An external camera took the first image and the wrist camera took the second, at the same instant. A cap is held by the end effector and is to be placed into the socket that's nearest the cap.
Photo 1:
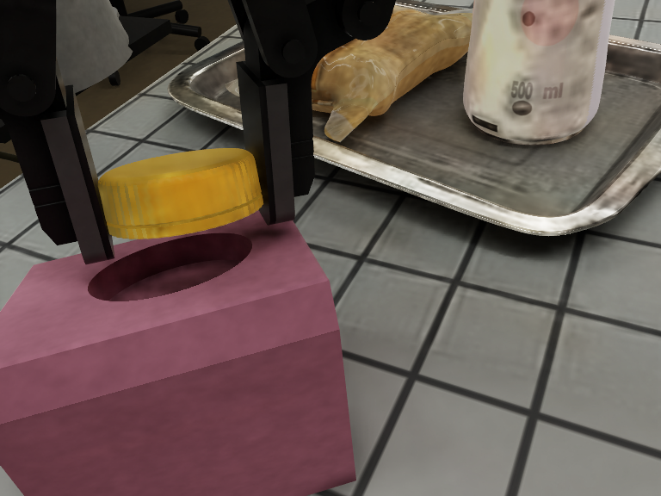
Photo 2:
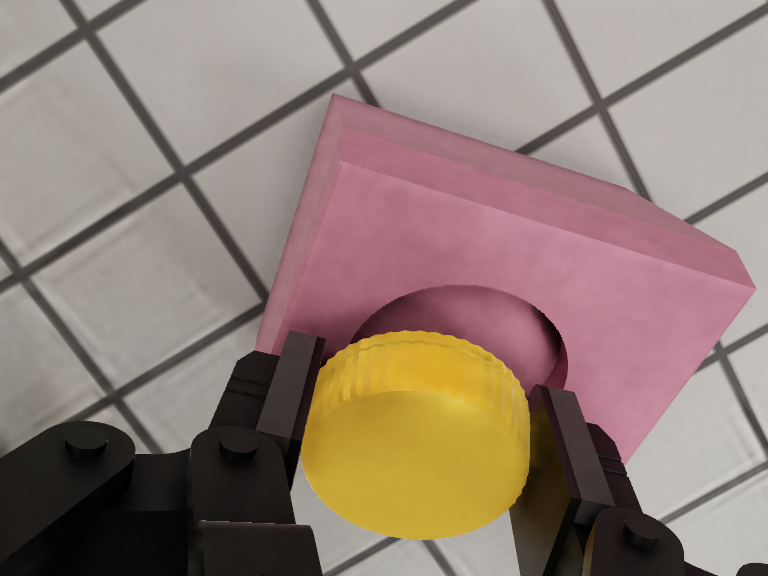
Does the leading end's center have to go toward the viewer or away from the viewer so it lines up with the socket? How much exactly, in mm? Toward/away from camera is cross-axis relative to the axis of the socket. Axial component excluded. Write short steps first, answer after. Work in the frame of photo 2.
Photo 2: leading end at (417, 414), socket at (455, 374)
Photo 1: leading end at (187, 215), socket at (171, 263)
Let g be the gap along the axis, d the offset away from photo 2's camera, and s the offset to the right in photo 2
s ≈ -7.3 mm
In photo 2 it looks 6.6 mm out along the axis: 0.68 g + 0.74 d + 0.02 s = 6.6
In photo 1 it looks 10.8 mm out along the axis: 0.95 g + 0.29 d - 0.09 s = 10.8
Solving: g = 11.0 mm, d = -1.0 mm
Answer: Away, 1.0 mm
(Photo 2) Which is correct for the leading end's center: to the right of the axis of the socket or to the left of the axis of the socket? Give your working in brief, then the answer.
Leading end at (417, 414), socket at (455, 374)
Gap along the axis ≈ 10.9 mm
Pushed straight in, it lands at (416, 373)
Its miss has a component of 38.6 px to the left
Scale that way ≈ 5.28 px/mm
Offset = 38.6 / 5.28 = 7.3 mm
Answer: Left
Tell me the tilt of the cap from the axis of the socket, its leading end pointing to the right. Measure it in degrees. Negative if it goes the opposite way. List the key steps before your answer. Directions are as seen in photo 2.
Leading end at (417, 414)
10 mm back along its center line: (414, 455)
If it were straight, that would be at (418, 455)
The difference has a component of 4.2 px to the left
At about 5.85 px/mm, that's 4.2 / 5.85 = 0.7 mm
Its rear end leans asin(0.7 / 10) = 4° that way, so its leading end points to the right
Answer: 4
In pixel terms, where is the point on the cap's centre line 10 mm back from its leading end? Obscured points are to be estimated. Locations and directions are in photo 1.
(179, 177)
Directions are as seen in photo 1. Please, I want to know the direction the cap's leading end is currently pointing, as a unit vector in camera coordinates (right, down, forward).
[0.13, 0.94, 0.30]
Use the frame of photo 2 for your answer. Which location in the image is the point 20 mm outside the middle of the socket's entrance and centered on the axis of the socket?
(461, 453)
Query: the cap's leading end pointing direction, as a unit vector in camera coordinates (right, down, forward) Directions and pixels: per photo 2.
[0.08, -0.61, 0.79]
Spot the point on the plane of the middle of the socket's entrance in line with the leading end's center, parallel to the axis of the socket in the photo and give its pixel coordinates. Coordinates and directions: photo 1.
(198, 254)
